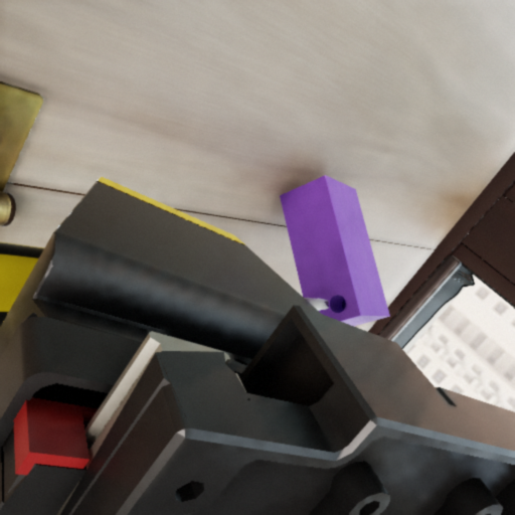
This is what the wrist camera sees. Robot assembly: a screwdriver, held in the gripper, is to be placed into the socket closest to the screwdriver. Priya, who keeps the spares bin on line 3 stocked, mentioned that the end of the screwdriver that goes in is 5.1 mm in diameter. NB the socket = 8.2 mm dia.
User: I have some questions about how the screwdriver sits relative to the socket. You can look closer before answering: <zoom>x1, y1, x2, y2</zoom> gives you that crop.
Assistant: <zoom>250, 240, 360, 350</zoom>
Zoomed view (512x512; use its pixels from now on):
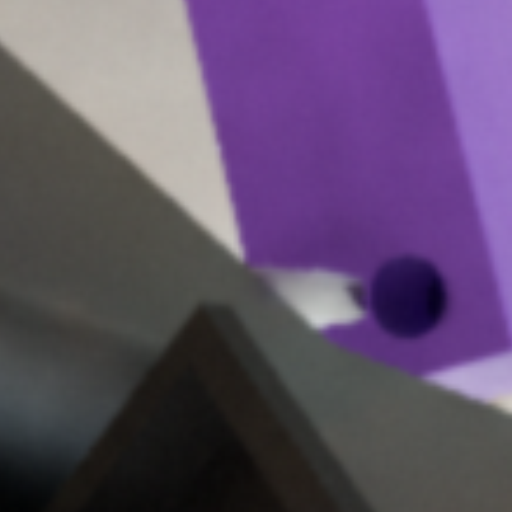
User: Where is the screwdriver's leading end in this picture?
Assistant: [359, 300]
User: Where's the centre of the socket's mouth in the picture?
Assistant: [407, 296]
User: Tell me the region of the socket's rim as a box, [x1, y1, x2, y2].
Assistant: [369, 254, 445, 339]
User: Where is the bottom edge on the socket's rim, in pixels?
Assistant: [405, 339]
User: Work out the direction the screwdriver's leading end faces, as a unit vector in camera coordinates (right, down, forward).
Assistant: [0.55, 0.10, 0.83]
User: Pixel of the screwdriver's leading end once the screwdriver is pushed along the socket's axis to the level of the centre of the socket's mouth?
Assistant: [392, 302]
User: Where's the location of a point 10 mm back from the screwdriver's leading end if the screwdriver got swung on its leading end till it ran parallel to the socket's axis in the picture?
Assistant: [309, 297]
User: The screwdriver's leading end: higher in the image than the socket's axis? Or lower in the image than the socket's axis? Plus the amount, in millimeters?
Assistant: 0.7 mm lower
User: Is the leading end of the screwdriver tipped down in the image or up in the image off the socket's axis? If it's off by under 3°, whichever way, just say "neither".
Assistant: neither
